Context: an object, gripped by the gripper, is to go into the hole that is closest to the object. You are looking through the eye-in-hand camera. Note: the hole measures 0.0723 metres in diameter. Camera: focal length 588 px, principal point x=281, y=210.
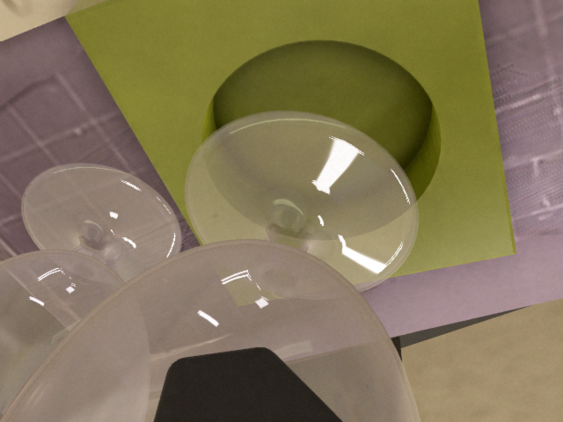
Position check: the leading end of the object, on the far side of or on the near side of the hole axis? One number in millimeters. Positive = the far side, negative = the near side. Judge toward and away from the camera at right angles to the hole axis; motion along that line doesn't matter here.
+6.2
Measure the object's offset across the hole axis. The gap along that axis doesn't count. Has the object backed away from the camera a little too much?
Yes
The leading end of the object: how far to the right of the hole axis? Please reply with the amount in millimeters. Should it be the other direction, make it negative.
-5.2
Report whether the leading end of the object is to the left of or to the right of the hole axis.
left
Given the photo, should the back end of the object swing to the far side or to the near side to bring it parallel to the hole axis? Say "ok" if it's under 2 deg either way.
ok
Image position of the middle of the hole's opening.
x=319, y=153
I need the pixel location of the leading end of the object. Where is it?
x=297, y=214
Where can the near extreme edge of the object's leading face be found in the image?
x=303, y=109
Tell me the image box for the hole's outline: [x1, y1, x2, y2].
[201, 40, 440, 240]
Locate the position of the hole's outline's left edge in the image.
x=201, y=146
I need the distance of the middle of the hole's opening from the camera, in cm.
18.1 cm
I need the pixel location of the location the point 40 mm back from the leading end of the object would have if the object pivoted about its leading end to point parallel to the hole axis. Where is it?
x=289, y=325
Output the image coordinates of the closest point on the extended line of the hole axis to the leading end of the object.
x=317, y=198
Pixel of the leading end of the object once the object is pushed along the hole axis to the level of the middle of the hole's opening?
x=301, y=168
